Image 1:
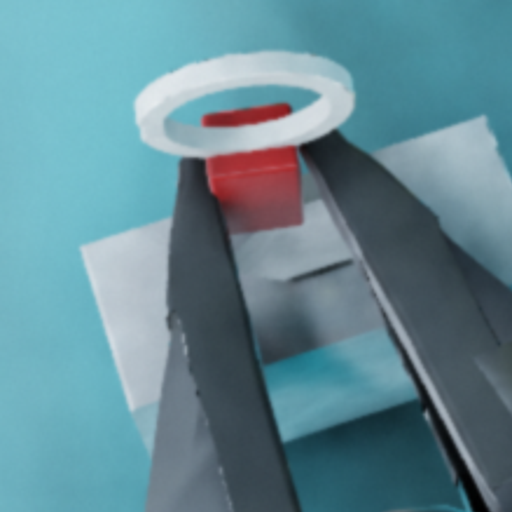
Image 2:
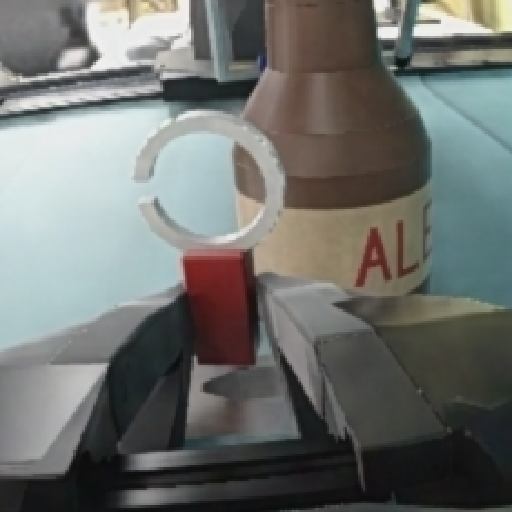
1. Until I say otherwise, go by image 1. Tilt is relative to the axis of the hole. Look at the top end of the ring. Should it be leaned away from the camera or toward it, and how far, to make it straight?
Away from the camera, 2 degrees
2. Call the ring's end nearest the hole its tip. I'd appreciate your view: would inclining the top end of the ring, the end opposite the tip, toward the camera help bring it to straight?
No
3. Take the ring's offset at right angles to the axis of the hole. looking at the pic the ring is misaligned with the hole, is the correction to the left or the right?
to the right
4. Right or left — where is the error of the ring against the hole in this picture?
Left
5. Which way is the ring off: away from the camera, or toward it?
away
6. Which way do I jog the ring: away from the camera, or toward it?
toward
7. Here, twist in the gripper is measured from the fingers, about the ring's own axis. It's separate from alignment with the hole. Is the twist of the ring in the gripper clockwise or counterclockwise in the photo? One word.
clockwise
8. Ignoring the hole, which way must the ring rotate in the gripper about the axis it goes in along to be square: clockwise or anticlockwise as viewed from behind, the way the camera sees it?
anticlockwise
